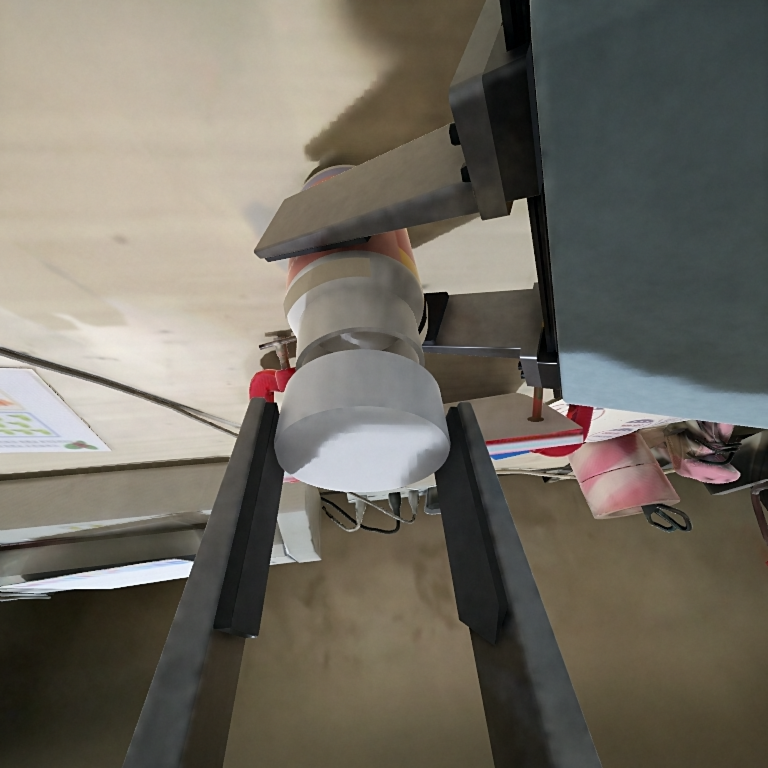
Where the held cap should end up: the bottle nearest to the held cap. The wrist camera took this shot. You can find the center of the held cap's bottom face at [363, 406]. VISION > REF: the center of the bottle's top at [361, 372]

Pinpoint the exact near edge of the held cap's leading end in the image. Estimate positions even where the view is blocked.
[358, 349]
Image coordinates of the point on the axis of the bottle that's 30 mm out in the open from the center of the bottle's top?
[369, 450]
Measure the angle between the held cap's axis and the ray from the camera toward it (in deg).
53
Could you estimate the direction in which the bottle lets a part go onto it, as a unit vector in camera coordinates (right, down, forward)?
[-0.12, -0.82, 0.55]
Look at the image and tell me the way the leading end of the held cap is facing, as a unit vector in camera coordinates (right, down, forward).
[-0.04, -0.75, 0.66]
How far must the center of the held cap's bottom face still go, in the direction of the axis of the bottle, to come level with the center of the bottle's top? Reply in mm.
13.9 mm
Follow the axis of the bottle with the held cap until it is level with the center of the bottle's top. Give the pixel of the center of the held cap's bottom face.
[360, 373]
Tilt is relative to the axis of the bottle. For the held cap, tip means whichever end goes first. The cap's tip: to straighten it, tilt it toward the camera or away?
Toward, by 7°.
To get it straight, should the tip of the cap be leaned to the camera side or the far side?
Lean it 7° to the camera side.
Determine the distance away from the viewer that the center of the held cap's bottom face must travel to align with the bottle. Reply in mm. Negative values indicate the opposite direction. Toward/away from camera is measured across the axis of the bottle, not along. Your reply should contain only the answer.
-0.4
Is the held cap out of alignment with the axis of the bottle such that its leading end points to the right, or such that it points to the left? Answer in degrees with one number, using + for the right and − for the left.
+4
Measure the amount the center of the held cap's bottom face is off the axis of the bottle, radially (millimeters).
0.7
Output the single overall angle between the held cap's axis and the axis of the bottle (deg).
8
